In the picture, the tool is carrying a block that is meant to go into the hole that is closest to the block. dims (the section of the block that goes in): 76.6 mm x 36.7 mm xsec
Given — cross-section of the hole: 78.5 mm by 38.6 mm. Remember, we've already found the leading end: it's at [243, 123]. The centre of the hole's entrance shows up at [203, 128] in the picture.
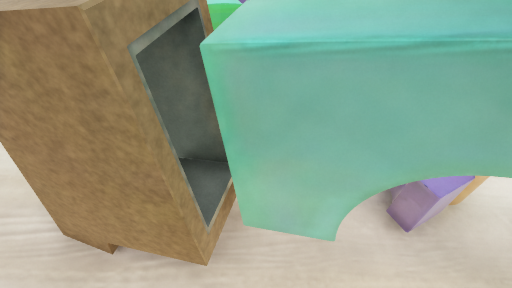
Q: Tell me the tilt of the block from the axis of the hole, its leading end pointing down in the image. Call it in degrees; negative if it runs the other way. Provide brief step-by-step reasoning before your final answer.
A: Leading end at [243, 123]
50 mm back along its center line: [389, 135]
If it were straight, that would be at [389, 134]
The difference has a component of 1.4 px down in the image
At about 3.12 px/mm, that's 1.4 / 3.12 = 0.4 mm
Its tail end leans asin(0.4 / 50) = 0° that way
=> 0
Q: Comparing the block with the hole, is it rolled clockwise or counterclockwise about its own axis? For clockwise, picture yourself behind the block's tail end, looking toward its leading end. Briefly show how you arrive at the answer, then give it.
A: Across its leading end, its midline runs from [224, 17] to [255, 191]
Matched to the hole, that would run from [223, 19] to [255, 190]
So it's rolled about 2° clockwise
=> clockwise
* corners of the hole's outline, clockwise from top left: [135, 55], [197, 5], [237, 164], [207, 227]
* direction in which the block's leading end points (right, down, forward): [-0.95, -0.10, 0.29]
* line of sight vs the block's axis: 70 deg
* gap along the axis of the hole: 16.4 mm
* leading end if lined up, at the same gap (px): [242, 131]
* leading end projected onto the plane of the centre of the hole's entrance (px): [203, 120]
